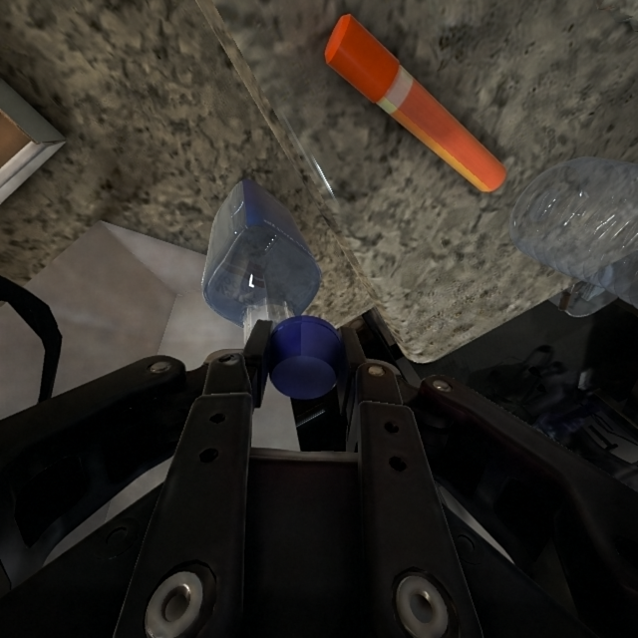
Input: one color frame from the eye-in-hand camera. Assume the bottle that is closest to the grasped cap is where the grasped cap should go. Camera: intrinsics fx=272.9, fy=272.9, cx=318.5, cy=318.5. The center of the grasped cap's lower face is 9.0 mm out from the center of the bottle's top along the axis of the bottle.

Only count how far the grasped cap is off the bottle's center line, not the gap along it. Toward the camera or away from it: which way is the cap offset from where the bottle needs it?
Toward

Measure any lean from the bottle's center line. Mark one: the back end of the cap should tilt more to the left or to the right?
right

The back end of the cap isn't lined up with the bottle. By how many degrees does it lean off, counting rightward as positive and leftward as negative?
-12.1°

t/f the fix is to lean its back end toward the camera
false

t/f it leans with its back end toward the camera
true
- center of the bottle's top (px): (272, 339)
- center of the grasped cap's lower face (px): (305, 342)
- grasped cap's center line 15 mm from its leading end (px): (304, 366)
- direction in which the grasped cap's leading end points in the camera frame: [-0.01, -0.60, 0.80]
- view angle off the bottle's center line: 42.2°
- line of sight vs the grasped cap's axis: 41.7°
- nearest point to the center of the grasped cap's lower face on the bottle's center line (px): (274, 353)
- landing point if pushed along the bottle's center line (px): (301, 329)
